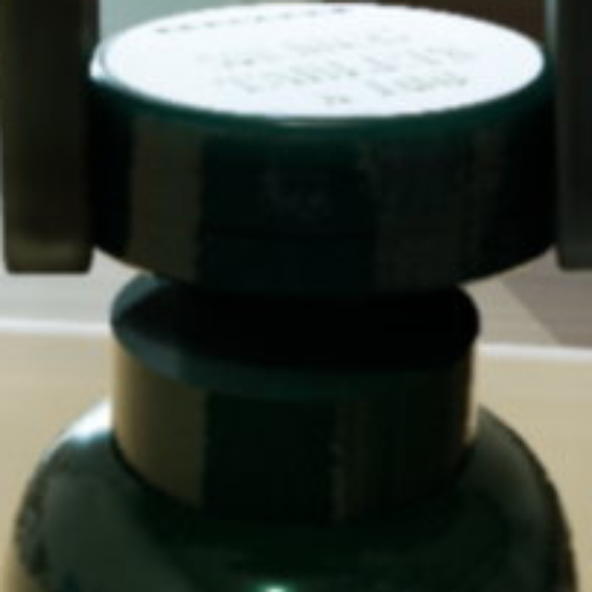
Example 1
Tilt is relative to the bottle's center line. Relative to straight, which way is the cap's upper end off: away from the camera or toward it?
Its upper end is off away from the camera.
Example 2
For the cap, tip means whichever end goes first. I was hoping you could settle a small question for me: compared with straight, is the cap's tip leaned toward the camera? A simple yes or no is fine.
Yes
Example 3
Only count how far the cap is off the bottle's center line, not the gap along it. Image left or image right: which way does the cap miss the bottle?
Image right
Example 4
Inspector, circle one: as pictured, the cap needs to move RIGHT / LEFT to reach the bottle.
Left
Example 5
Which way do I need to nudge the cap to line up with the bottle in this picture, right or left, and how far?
Left, 2 mm
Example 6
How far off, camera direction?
2 mm too far from the camera.
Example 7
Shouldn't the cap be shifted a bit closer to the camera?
Yes
